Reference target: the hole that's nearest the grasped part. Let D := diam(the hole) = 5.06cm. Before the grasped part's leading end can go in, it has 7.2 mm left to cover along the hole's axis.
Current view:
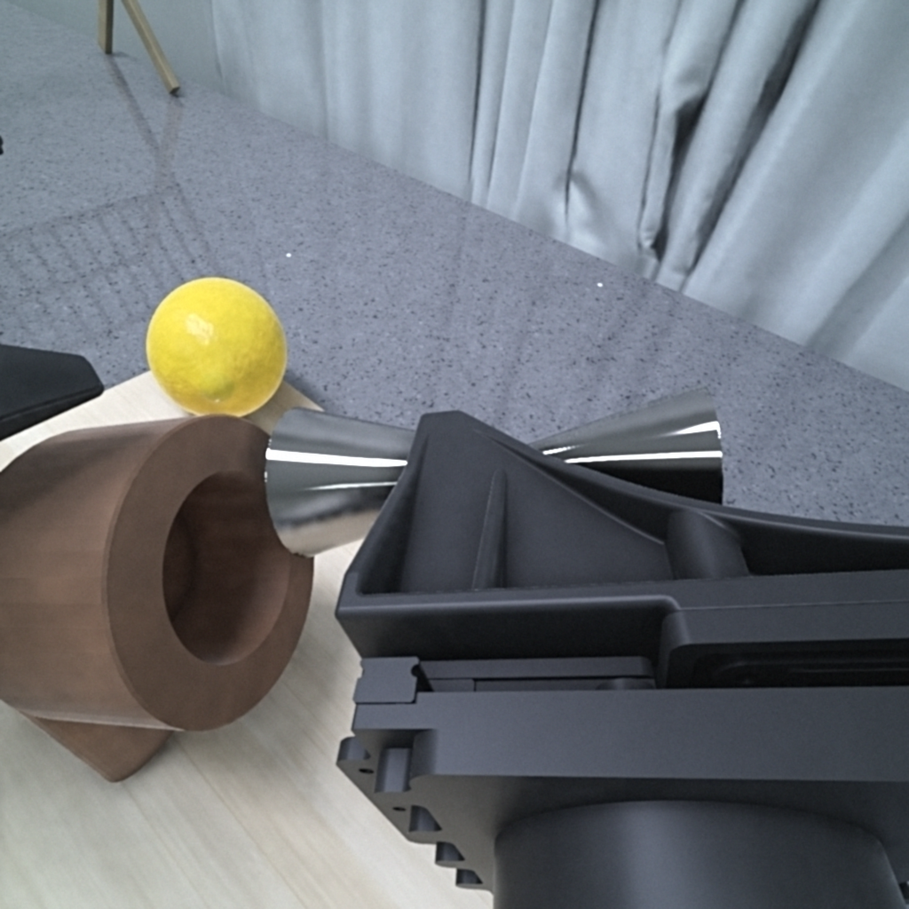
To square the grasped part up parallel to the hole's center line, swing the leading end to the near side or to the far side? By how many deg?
4 deg to the far side
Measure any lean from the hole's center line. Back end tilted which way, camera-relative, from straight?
Away from the camera.
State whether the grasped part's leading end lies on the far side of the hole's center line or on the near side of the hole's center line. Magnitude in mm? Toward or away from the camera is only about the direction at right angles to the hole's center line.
22.6 mm to the far side
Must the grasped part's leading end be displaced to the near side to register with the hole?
Yes
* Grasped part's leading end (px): (304,481)
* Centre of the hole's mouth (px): (236,564)
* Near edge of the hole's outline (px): (162,575)
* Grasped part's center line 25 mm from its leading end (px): (382,477)
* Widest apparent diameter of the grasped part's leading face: 150 px
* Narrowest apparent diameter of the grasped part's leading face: 73 px
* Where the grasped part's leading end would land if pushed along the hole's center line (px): (284,483)
